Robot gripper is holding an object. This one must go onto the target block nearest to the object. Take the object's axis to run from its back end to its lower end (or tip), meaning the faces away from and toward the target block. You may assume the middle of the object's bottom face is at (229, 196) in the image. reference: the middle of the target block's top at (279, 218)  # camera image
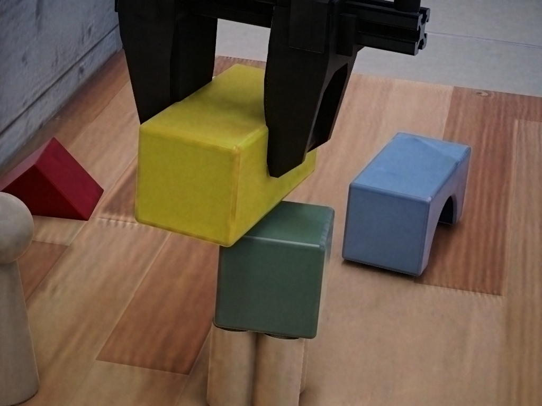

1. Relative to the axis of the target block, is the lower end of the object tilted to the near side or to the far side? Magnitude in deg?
far side, 1°
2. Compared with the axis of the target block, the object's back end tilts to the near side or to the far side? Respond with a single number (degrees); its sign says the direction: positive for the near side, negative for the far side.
1
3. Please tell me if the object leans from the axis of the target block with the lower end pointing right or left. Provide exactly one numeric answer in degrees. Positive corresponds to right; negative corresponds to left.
0
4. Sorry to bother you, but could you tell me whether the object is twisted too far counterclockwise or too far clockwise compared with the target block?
Clockwise
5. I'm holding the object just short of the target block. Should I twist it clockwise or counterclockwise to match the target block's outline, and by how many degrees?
Counterclockwise, 15 degrees.
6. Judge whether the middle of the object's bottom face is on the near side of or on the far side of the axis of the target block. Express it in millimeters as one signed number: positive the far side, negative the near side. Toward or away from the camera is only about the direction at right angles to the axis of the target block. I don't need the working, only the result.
5
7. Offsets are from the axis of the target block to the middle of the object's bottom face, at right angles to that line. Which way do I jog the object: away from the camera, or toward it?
toward
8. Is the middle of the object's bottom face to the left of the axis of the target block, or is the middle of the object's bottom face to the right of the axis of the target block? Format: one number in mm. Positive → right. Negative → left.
-14
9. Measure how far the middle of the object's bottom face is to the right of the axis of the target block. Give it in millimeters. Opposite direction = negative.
-14
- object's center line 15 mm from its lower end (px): (232, 147)
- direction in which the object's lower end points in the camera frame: [-0.08, 0.90, 0.42]
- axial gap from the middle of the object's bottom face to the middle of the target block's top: 3 mm
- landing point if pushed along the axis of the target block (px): (228, 207)
